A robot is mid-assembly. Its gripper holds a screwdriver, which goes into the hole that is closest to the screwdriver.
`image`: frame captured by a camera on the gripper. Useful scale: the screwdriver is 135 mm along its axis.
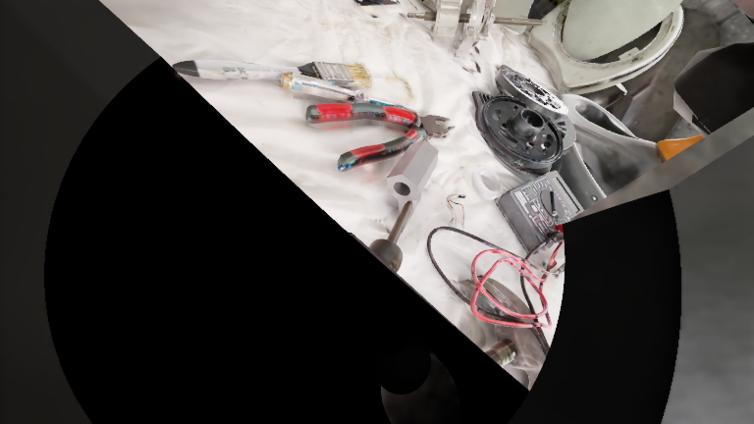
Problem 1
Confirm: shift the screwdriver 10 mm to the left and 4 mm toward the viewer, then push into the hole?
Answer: No. Tilt the screwdriver's tail end 9 degrees away from the viewer, pivoting on its leading end. Then make that move, and slide it straight in.
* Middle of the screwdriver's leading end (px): [411, 201]
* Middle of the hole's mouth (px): [401, 189]
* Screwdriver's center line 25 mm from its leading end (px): [399, 222]
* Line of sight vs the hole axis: 46 degrees
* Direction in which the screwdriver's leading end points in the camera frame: [0.38, -0.58, 0.73]
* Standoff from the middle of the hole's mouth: 2 mm
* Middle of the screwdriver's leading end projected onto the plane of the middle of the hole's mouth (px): [411, 199]
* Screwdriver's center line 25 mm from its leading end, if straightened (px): [396, 226]
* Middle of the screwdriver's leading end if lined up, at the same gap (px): [401, 190]
